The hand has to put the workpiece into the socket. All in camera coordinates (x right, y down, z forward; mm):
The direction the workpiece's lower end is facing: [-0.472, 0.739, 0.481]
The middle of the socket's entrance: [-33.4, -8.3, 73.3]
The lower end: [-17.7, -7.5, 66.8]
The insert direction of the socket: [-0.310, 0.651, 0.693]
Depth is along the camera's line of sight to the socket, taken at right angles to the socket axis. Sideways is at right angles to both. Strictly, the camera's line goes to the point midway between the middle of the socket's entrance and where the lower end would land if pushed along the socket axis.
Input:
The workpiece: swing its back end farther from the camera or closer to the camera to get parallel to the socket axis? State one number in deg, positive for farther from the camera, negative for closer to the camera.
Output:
-10
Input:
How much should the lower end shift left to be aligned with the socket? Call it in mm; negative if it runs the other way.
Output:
12
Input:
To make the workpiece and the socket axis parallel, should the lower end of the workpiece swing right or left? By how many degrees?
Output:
Right, 13°
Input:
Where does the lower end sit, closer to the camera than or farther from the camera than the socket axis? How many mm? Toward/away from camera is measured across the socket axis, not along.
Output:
Closer, 7 mm
